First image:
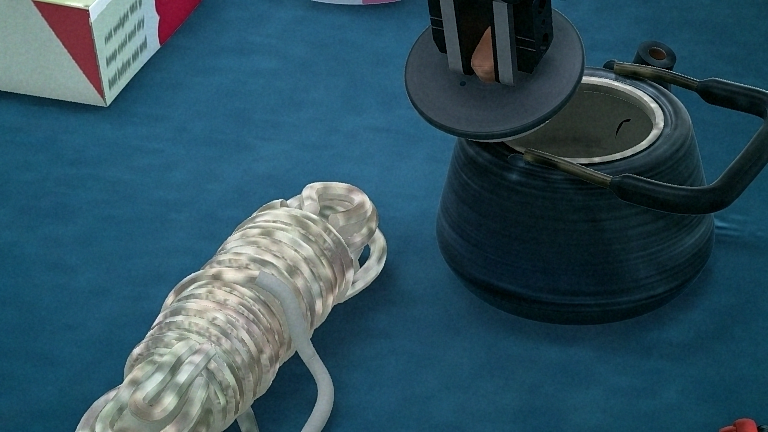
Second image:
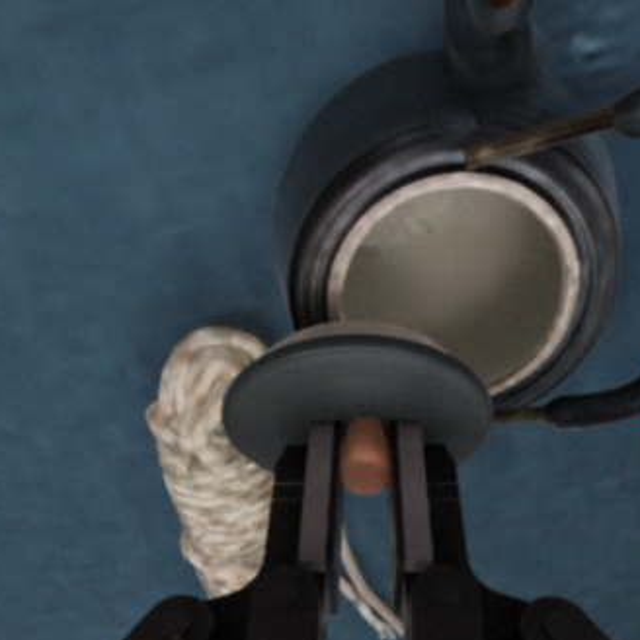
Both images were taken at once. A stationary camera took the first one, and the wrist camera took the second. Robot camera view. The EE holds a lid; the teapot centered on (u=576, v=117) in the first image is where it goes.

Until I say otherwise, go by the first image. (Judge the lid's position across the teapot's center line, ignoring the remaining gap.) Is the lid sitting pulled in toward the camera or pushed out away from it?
Pulled in toward the camera, 4.0 mm.
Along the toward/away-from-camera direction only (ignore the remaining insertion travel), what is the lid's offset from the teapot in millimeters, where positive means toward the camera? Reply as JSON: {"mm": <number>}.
{"mm": 4.0}
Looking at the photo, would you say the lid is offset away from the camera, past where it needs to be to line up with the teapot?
No
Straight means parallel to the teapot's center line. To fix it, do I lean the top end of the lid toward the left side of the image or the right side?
Right side
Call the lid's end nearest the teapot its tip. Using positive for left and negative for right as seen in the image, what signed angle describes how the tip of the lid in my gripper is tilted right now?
-9°
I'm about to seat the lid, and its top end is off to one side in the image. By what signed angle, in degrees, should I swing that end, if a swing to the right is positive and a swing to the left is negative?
9°
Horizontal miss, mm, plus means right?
-26.5 mm
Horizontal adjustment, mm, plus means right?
26.5 mm
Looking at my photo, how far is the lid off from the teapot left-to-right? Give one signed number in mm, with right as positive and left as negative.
-26.5 mm
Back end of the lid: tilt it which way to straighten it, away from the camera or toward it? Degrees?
Away from the camera, 20°
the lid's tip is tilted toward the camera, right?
no
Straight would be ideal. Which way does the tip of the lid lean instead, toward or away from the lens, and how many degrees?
Away from the lens, 20°
